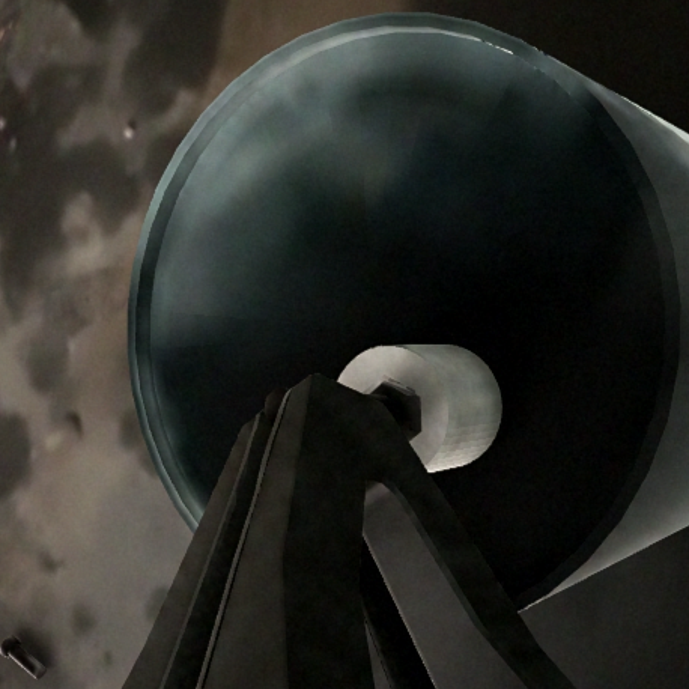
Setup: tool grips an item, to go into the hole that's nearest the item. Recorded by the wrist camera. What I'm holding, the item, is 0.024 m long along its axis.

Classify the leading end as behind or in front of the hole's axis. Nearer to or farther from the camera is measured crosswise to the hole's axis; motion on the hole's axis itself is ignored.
In front

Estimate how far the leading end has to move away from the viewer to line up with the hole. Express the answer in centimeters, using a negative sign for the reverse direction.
0.27

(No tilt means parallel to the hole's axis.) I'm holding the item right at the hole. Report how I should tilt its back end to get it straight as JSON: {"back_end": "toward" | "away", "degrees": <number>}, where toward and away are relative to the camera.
{"back_end": "toward", "degrees": 10}

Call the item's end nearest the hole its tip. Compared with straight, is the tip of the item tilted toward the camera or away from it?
The tip is tilted 10° toward the camera.

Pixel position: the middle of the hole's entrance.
(388, 412)

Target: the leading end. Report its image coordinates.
(400, 416)

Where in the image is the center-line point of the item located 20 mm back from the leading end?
(299, 412)

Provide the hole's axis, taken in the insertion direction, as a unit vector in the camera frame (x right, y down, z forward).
[0.58, -0.04, 0.81]

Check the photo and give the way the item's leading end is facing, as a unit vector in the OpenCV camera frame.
[0.72, 0.04, 0.70]

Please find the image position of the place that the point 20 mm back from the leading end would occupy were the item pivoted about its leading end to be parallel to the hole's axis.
(322, 425)

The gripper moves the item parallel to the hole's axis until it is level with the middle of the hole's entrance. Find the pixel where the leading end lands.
(406, 415)
